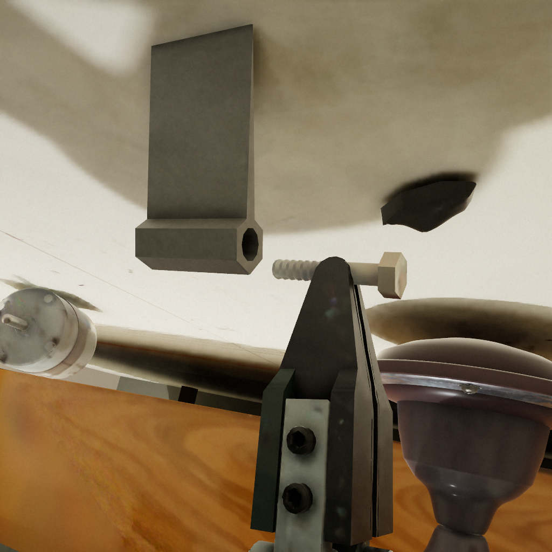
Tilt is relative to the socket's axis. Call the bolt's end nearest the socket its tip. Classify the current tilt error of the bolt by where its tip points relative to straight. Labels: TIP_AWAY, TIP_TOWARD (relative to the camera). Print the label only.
TIP_AWAY
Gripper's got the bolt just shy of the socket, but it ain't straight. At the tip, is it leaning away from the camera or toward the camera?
Away
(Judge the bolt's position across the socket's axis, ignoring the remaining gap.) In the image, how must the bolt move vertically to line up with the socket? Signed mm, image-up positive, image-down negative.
+6.3 mm
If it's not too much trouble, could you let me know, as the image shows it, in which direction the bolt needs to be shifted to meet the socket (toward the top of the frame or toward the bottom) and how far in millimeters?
Toward the top of the frame, 6.3 mm
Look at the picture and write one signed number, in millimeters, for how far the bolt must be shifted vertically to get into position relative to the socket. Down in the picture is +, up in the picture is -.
-6.3 mm
